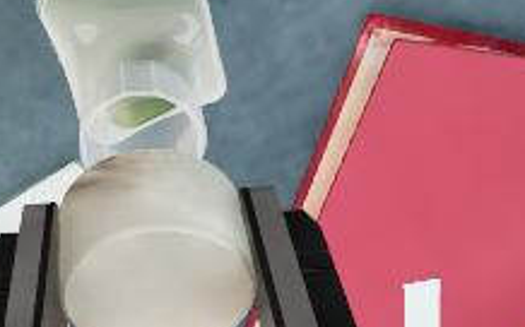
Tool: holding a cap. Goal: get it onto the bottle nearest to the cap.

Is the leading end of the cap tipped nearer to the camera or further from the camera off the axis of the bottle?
nearer

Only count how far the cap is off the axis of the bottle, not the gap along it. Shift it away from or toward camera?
Away

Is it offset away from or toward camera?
Toward
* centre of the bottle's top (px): (141, 144)
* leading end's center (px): (149, 218)
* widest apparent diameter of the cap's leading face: 182 px
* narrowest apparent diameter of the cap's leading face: 129 px
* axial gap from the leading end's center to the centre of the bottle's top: 36.8 mm
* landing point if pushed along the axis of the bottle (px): (139, 123)
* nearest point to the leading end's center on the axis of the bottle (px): (152, 242)
